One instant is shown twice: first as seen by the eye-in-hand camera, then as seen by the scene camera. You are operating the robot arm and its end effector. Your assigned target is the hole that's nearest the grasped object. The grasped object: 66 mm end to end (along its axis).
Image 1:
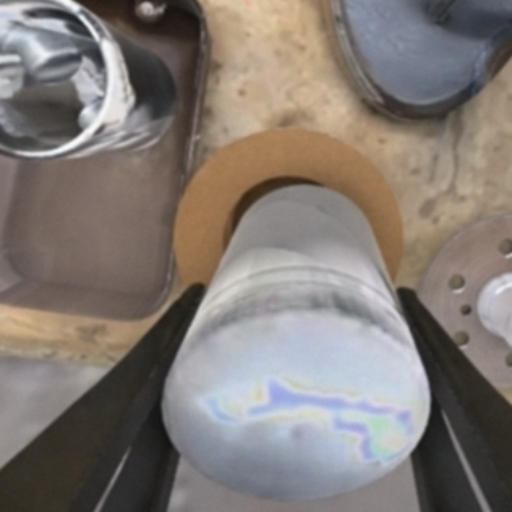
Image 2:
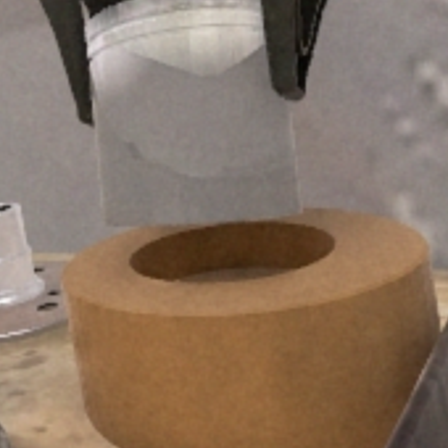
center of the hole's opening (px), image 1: (289, 243)
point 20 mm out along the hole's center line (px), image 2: (216, 183)
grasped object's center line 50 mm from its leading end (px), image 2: (182, 57)
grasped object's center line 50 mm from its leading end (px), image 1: (302, 369)
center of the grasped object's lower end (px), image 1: (304, 251)
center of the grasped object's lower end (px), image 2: (199, 218)
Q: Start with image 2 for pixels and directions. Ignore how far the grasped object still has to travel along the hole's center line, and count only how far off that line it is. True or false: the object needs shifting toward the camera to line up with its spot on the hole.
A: True
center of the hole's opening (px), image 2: (227, 248)
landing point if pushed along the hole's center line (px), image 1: (304, 242)
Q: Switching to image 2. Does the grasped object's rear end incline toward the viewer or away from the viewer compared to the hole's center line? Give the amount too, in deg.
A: away, 11 degrees
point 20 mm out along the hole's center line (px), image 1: (285, 264)
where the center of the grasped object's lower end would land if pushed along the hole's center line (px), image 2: (204, 249)
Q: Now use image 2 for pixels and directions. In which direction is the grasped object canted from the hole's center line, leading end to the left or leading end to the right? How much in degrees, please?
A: left, 3 degrees
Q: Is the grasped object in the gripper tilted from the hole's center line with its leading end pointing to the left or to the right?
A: left
